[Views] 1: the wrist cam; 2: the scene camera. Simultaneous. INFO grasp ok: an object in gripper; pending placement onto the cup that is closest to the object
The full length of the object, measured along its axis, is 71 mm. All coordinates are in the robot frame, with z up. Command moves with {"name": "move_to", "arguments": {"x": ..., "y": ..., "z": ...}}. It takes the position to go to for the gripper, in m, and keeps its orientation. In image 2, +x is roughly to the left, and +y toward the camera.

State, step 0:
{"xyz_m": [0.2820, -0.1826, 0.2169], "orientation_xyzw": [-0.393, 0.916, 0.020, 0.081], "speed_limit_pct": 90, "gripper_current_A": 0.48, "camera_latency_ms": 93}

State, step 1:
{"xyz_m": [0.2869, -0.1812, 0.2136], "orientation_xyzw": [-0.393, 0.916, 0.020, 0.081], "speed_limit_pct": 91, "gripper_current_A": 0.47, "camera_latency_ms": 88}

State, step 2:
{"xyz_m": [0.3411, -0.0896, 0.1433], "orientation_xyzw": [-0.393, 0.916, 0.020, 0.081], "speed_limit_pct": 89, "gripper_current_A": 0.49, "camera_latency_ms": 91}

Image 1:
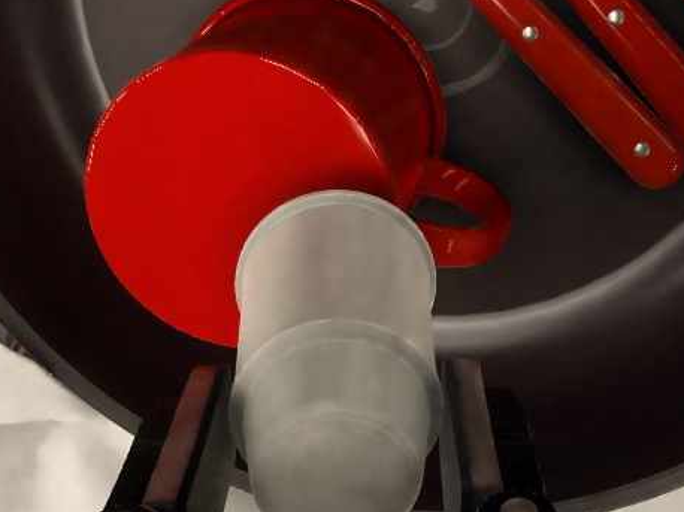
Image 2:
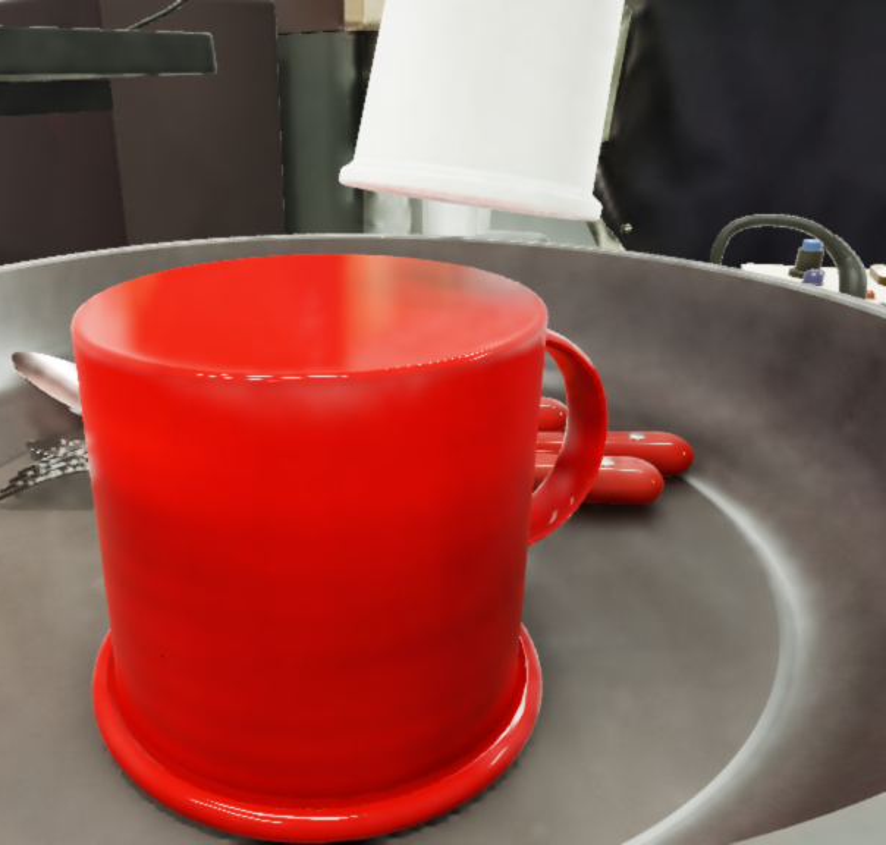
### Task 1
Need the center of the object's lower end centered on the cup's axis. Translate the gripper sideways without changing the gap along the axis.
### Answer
{"name": "move_to", "arguments": {"x": 0.3686, "y": -0.0766, "z": 0.1433}}

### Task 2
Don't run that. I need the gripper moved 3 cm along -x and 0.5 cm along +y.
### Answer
{"name": "move_to", "arguments": {"x": 0.3111, "y": -0.0846, "z": 0.1433}}
